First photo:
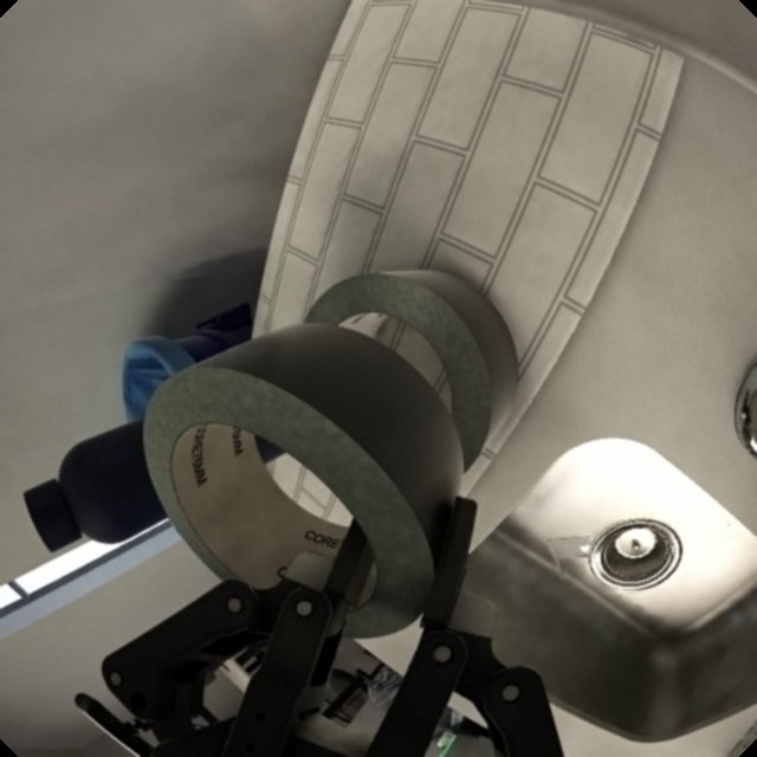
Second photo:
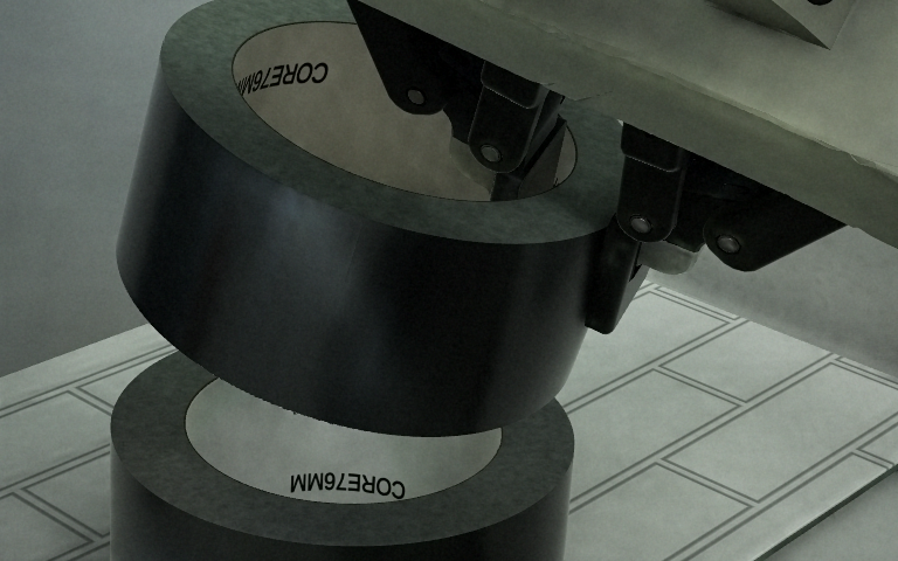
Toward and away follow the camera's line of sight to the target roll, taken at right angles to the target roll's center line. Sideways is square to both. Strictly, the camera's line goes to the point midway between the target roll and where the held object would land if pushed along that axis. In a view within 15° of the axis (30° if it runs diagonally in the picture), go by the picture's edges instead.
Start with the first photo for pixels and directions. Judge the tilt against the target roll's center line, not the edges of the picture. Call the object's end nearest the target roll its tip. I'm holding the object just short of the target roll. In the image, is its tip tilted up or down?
Up

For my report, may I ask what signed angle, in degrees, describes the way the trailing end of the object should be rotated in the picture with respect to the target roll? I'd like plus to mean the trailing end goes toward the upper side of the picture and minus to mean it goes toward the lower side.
+10°

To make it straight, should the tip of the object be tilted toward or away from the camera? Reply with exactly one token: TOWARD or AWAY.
TOWARD

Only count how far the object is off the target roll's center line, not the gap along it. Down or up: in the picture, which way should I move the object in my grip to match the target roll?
up

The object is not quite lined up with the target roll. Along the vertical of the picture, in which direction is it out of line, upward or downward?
Downward
